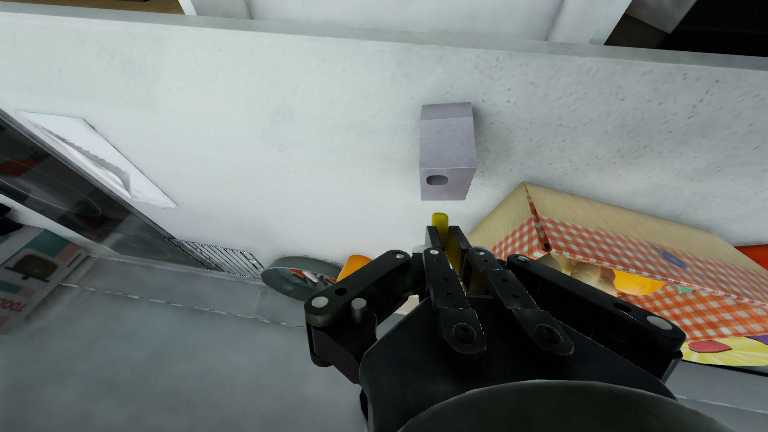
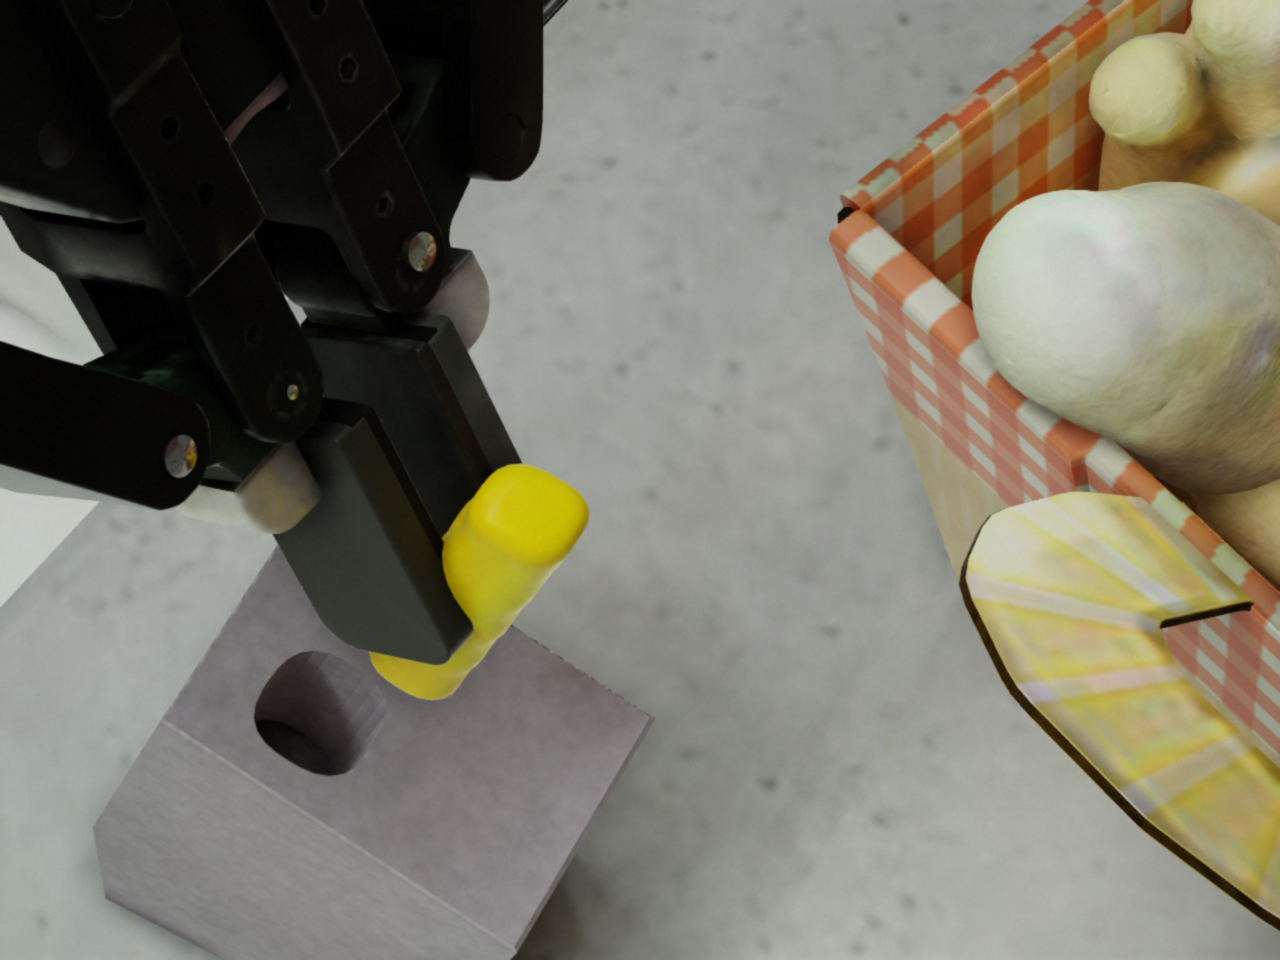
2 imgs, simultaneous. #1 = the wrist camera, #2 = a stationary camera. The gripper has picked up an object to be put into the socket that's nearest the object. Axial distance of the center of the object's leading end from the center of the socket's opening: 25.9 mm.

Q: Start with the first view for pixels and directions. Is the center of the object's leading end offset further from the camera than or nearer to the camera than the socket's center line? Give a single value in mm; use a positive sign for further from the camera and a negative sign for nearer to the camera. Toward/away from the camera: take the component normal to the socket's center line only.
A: 5.9
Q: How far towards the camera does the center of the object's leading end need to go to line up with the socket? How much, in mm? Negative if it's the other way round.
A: 5.9
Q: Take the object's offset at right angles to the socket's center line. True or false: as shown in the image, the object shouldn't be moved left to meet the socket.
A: False
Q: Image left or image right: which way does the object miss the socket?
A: Image right
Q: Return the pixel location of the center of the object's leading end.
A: x=440, y=214
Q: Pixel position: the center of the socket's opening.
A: x=436, y=180
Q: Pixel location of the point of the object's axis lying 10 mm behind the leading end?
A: x=439, y=226
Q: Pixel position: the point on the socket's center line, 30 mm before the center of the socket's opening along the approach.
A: x=437, y=216
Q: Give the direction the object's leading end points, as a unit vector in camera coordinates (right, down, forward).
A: [0.09, -0.93, 0.35]
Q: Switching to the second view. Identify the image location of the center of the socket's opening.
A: x=321, y=713
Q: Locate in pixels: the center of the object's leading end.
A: x=418, y=656
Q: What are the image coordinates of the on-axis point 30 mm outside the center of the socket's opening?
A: x=380, y=633
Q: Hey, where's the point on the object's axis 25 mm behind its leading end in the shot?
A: x=471, y=588
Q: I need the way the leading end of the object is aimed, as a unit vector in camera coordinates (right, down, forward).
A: [-0.30, 0.37, 0.88]
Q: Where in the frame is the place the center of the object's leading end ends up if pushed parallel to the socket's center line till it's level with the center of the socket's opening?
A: x=366, y=724
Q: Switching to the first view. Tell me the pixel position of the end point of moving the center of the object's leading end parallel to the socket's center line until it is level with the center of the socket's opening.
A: x=439, y=184
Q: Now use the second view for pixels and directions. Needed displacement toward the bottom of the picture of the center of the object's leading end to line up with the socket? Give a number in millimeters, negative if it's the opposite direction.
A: -0.9
